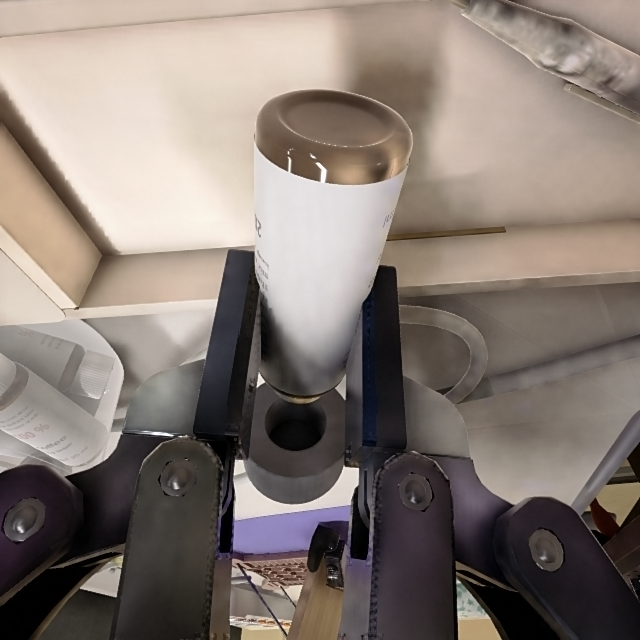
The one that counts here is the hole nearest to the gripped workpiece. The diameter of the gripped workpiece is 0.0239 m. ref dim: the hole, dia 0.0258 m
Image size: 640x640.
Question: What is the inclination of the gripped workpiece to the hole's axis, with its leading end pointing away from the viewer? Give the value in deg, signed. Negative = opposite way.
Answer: 1
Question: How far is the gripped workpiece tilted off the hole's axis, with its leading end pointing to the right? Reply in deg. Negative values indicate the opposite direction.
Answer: -3
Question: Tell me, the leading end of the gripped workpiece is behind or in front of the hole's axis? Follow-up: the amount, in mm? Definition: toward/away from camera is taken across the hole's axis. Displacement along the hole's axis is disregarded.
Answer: 19.2 mm in front
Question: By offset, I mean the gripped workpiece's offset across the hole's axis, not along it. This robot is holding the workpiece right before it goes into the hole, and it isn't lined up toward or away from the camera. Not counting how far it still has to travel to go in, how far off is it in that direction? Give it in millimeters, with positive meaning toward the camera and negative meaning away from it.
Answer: +19.2 mm
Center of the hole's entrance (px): (295, 421)
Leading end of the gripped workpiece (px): (299, 377)
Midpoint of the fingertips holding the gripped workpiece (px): (311, 284)
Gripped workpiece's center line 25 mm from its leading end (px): (307, 318)
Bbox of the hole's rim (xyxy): [264, 394, 326, 451]
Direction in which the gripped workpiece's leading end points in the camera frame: [-0.11, 0.65, 0.75]
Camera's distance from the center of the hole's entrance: 17.7 cm
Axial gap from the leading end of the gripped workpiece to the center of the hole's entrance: 61.7 mm
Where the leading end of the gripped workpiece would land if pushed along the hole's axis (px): (295, 466)
